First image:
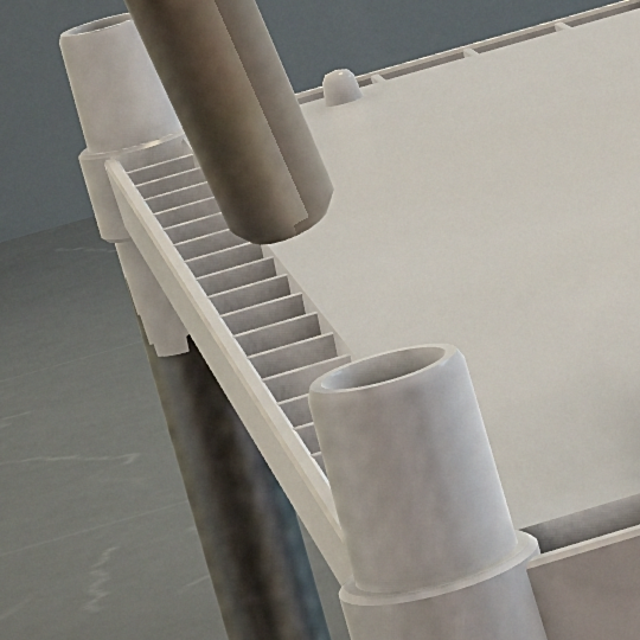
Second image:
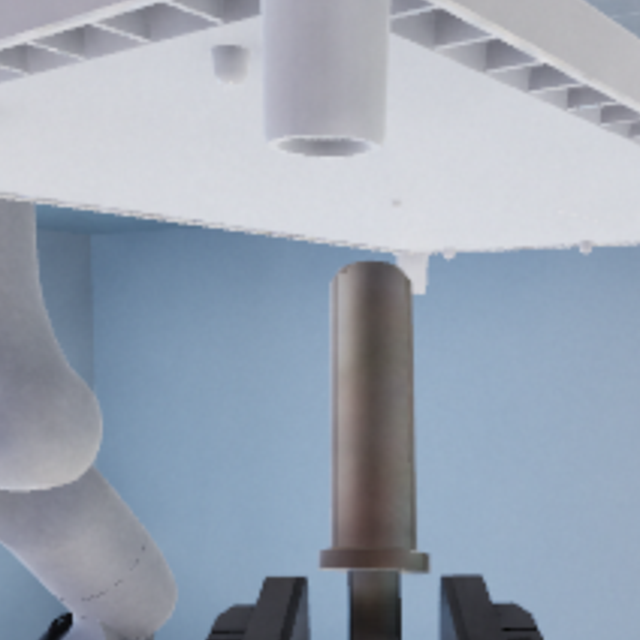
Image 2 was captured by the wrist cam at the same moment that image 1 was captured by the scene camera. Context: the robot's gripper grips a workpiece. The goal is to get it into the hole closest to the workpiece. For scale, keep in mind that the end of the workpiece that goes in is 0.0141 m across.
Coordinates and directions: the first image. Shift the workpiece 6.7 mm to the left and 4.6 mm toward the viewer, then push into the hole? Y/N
No. That move goes the wrong way. Swing the workpiece's tail end 7° to the right and 11° away from the viewer, pivoting on its leading end. Move the workpiece 6.7 mm to the right and 4.6 mm toward the viewer. Then push it straight in.
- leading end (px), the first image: (287, 224)
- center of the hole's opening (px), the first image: (383, 368)
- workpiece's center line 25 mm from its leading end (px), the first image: (213, 46)
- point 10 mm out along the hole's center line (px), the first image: (362, 291)
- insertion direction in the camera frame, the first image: [0.25, 0.94, 0.23]
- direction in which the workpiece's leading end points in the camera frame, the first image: [0.33, 0.84, 0.42]
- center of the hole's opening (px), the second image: (324, 147)
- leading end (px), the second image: (371, 269)
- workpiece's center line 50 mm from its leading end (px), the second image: (364, 564)
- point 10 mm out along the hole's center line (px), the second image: (323, 209)
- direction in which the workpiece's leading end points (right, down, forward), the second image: [0.02, -1.00, 0.06]
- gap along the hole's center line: 19.6 mm
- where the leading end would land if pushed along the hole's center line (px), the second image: (373, 148)
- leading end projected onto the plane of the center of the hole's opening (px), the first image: (329, 374)
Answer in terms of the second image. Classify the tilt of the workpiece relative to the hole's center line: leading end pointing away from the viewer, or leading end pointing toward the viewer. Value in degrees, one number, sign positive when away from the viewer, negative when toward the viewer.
13
